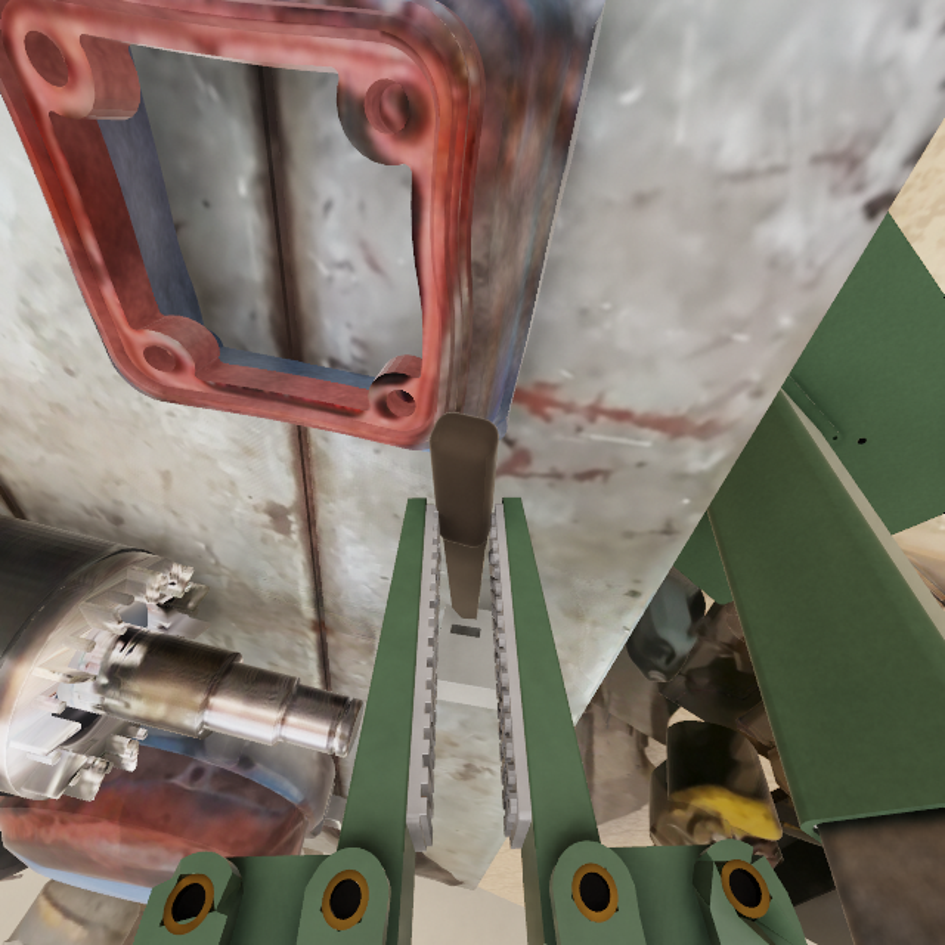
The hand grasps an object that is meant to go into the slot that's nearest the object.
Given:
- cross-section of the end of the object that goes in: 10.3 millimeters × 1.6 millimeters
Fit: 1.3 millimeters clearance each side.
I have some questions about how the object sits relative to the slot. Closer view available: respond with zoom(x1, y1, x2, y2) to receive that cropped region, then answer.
zoom(430, 530, 580, 680)
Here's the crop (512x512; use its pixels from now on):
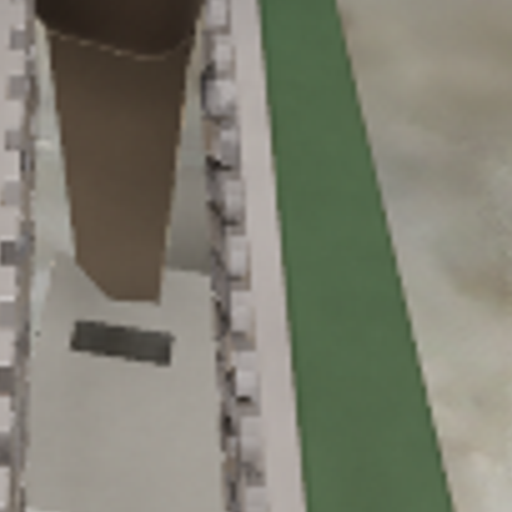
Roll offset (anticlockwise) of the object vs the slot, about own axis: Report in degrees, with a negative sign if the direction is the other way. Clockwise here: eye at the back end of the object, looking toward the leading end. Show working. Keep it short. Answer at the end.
Across its leading end, its midline runs from (106, 292) to (129, 299)
Matched to the slot, that would run from (106, 293) to (130, 297)
So it's rolled about 6° clockwise
So: -6
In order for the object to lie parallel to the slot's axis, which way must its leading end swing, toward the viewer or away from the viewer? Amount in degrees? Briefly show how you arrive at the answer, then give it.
If it were straight, the object would be seen about 22° from end-on
It's seen about 18° from end-on
Its back end leans 22 - 18 = 4° toward the viewer, so its leading end points away from the viewer
So: 4 degrees toward
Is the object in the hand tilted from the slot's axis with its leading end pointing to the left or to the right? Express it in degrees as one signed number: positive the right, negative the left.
-2
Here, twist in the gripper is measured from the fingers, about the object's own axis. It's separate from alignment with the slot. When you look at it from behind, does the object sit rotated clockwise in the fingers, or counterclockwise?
clockwise
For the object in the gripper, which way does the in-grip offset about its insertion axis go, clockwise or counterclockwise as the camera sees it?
clockwise
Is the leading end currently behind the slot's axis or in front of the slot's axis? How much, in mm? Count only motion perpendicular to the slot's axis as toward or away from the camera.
0.4 mm behind
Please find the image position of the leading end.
(118, 295)
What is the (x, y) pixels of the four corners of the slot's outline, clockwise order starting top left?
(75, 318), (174, 334), (169, 366), (69, 350)
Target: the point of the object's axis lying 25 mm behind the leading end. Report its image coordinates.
(117, 222)
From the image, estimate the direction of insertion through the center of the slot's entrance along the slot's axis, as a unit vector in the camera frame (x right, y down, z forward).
[0.03, 0.62, 0.78]
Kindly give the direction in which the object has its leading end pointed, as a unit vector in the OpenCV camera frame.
[-0.01, 0.56, 0.83]
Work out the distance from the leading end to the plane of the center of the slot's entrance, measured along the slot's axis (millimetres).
14.2
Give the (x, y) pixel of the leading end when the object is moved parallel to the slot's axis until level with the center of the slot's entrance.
(122, 339)
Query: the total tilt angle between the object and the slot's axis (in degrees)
5
